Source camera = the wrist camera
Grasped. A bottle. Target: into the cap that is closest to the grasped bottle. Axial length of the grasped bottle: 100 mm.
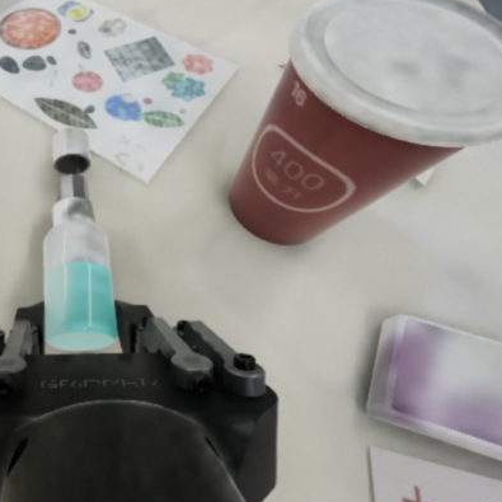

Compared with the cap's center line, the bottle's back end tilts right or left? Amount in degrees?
0°
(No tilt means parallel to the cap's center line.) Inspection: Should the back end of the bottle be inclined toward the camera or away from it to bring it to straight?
The back end should be inclined 5° away from the camera.
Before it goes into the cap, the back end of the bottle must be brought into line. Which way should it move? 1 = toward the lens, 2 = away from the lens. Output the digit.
2
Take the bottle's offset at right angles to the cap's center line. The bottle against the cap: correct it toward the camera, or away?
away
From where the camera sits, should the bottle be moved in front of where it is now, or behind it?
behind
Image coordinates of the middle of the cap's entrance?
[72, 164]
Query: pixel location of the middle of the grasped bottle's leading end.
[71, 183]
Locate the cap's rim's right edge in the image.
[88, 163]
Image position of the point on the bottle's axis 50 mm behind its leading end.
[76, 253]
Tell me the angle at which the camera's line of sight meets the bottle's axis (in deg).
52°
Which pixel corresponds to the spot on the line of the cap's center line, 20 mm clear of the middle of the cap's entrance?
[73, 189]
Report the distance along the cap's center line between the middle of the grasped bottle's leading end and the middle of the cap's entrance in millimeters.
19.4 mm
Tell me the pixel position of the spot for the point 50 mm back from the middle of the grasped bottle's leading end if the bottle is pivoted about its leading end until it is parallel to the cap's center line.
[75, 256]
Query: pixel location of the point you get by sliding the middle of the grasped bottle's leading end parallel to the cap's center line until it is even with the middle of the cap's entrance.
[70, 158]
